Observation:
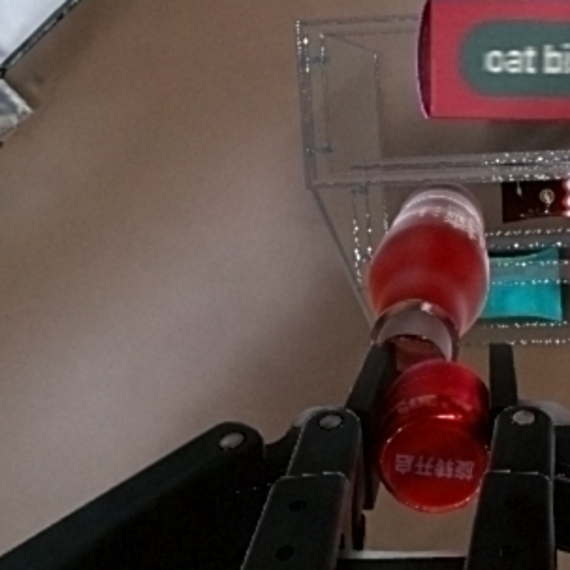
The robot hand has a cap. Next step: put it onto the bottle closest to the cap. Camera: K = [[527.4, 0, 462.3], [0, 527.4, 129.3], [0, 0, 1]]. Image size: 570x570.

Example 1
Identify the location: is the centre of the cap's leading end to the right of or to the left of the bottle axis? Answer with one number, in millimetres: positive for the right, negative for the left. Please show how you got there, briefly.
Leading end at [439, 407], bottle at [408, 373]
Gap along the axis ≈ 14.6 mm
Pushed straight on, it lands at [442, 377]
Its miss has a component of 34.6 px to the right
Scale that way ≈ 3.47 px/mm
Offset = 34.6 / 3.47 = 10.0 mm
Final answer: 10.0

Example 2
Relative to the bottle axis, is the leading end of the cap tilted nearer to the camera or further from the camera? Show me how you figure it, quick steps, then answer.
If it were straight, the cap would be seen about 32° from end-on
It's seen about 38° from end-on
Its rear end leans 38 - 32 = 6° further from the camera, so its leading end points nearer to the camera
Final answer: Nearer

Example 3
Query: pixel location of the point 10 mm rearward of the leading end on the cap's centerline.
[437, 436]

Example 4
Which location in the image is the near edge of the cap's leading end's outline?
[447, 359]

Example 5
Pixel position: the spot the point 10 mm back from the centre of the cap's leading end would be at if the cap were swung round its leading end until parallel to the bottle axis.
[436, 432]

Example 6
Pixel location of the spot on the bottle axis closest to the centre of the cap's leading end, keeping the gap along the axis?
[401, 403]
